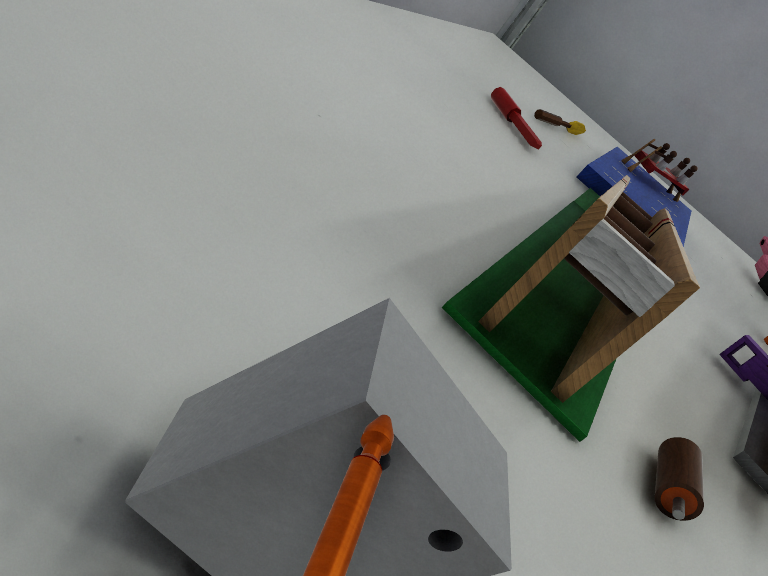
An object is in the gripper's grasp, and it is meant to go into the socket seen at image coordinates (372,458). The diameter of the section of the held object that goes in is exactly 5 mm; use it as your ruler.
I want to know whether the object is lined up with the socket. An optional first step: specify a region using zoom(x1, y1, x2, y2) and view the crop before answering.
zoom(200, 256, 520, 576)
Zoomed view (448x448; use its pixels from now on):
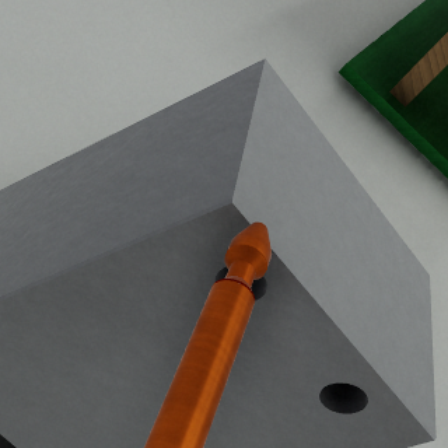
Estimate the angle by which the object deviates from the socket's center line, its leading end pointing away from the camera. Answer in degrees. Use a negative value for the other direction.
3
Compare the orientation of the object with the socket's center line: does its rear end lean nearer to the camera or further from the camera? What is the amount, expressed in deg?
3° nearer
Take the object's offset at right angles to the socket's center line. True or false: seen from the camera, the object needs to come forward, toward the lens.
False
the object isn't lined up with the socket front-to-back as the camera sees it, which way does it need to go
back, away from the camera
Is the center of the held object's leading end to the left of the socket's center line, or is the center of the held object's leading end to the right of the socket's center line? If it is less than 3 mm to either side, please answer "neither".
neither
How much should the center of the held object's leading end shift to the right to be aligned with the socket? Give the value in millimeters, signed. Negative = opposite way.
-0.9
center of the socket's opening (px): (241, 283)
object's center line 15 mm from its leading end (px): (223, 319)
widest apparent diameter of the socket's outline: 53 px
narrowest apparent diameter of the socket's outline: 36 px
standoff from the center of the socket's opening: 1.6 mm
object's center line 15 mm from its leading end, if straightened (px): (240, 328)
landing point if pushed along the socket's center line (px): (261, 218)
